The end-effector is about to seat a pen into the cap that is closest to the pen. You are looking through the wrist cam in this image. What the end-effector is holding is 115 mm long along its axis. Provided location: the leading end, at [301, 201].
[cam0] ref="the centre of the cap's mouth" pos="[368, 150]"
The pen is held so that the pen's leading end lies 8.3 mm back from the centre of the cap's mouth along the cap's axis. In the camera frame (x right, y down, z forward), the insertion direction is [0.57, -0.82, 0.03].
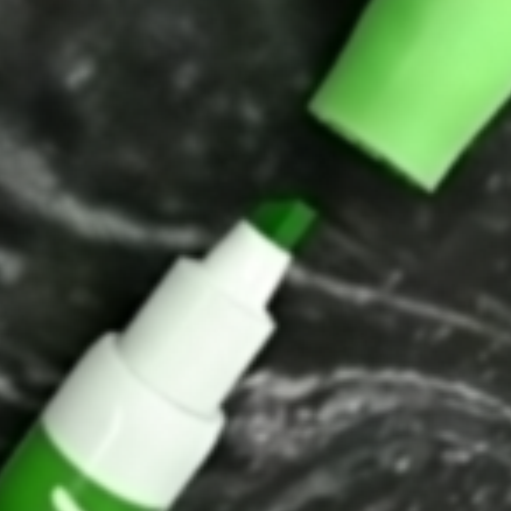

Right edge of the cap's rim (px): [419, 185]
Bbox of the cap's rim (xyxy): [317, 115, 419, 185]
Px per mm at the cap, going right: 9.7
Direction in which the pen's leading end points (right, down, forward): [0.59, -0.80, 0.06]
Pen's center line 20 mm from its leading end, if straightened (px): [192, 360]
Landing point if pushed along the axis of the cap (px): [347, 134]
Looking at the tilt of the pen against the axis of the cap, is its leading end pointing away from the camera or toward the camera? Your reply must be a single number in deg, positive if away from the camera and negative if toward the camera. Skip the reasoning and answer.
2
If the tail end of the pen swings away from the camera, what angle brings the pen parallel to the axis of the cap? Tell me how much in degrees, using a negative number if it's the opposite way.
2
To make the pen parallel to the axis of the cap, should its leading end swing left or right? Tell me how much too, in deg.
Left, 2°
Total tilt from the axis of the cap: 2°
